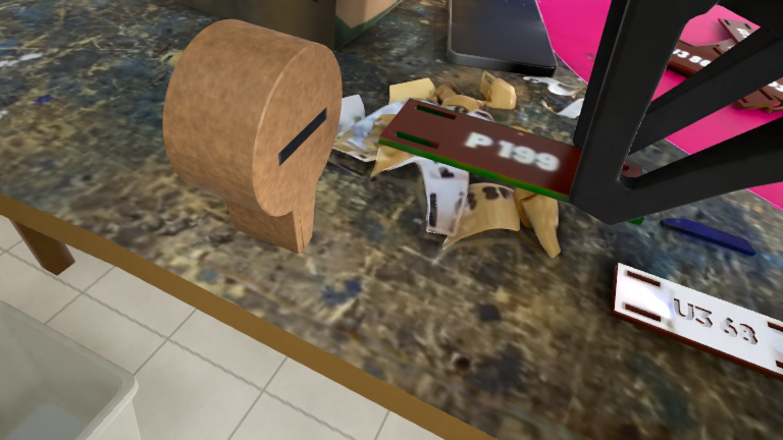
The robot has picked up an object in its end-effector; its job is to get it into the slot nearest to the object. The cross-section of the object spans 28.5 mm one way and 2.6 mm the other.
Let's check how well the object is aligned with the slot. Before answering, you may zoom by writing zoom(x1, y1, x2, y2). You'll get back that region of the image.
zoom(230, 0, 640, 410)
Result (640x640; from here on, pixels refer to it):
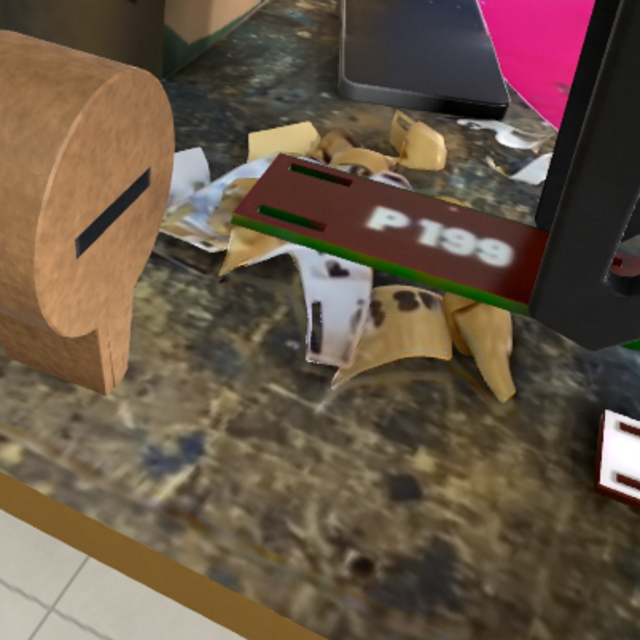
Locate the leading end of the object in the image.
x=256, y=186
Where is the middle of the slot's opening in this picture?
x=115, y=210
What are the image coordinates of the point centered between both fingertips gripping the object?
x=561, y=280
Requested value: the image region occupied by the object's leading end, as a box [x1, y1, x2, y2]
[231, 152, 279, 223]
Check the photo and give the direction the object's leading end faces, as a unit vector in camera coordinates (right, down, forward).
[-0.93, -0.32, 0.20]
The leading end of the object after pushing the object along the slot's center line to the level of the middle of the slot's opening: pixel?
x=136, y=148
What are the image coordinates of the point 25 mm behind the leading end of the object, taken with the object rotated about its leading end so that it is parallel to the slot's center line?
x=368, y=221
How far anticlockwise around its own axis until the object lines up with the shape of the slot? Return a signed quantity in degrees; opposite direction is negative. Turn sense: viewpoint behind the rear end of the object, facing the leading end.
+0.9
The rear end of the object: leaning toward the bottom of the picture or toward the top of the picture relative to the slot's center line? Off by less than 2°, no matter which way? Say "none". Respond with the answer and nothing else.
none
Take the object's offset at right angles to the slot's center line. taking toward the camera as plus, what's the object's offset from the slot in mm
-1.6 mm
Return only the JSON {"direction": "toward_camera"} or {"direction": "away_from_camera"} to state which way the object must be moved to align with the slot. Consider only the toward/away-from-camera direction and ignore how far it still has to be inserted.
{"direction": "toward_camera"}
